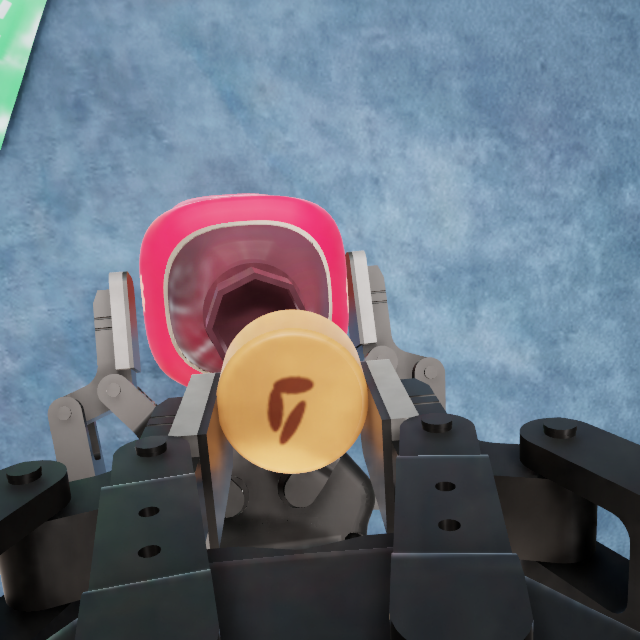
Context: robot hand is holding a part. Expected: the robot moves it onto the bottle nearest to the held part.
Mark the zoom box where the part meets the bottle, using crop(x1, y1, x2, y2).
crop(130, 130, 440, 440)
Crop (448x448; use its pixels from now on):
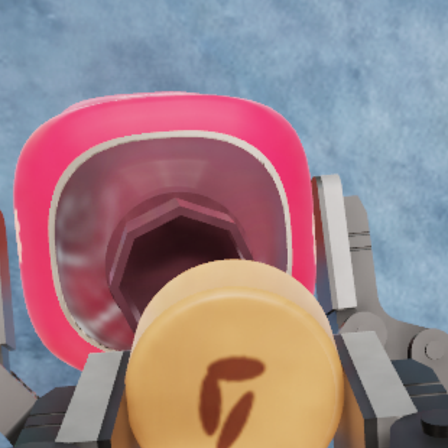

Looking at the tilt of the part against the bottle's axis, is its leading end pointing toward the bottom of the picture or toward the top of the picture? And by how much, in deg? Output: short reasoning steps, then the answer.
Leading end at (234, 357)
10 mm back along its center line: (234, 378)
If it were straight, that would be at (242, 374)
The difference has a component of 3.4 px toward the bottom of the picture
At about 6.86 px/mm, that's 3.4 / 6.86 = 0.5 mm
Its tail end leans asin(0.5 / 10) = 3° that way, so its leading end points toward the top of the picture
Answer: up, 3°

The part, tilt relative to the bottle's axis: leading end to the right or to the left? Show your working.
Leading end at (234, 357)
10 mm back along its center line: (234, 378)
If it were straight, that would be at (242, 374)
The difference has a component of 7.4 px to the left
At about 7.04 px/mm, that's 7.4 / 7.04 = 1.1 mm
Its tail end leans asin(1.1 / 10) = 6° that way, so its leading end points to the right
Answer: right

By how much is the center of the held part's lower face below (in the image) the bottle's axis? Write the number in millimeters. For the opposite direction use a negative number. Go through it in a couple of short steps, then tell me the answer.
Leading end at (234, 357), bottle at (186, 281)
Gap along the axis ≈ 18.8 mm
Pushed straight on, it lands at (221, 330)
Its miss has a component of 49.6 px toward the bottom of the picture
Scale that way ≈ 5.9 px/mm
Offset = 49.6 / 5.9 = 8.4 mm
Answer: 8.4

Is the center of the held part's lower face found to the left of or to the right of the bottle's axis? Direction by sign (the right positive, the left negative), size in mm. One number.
5.8

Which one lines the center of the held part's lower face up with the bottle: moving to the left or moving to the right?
left
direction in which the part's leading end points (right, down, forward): [-0.04, -0.22, 0.98]
